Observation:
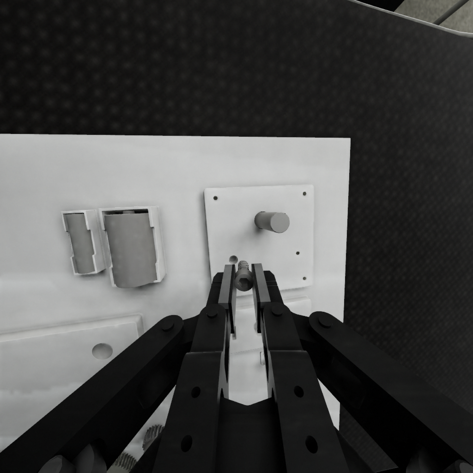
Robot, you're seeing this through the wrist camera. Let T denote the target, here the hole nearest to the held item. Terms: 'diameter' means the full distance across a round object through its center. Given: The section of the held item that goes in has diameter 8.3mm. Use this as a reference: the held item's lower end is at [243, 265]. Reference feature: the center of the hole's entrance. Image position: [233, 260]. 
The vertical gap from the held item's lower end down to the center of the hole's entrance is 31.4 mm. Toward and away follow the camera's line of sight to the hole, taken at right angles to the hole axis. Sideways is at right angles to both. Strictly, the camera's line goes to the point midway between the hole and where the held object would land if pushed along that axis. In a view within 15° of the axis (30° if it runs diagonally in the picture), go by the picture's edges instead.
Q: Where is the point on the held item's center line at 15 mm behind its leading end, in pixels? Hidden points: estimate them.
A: [243, 273]
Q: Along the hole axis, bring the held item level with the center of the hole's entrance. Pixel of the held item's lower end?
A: [236, 255]
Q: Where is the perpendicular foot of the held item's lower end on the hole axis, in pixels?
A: [239, 270]
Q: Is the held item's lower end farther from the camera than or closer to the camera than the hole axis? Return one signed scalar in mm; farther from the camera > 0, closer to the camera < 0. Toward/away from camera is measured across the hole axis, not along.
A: -2.2
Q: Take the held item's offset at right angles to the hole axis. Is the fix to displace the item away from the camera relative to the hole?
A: Yes
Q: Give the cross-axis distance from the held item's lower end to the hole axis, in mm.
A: 5.7
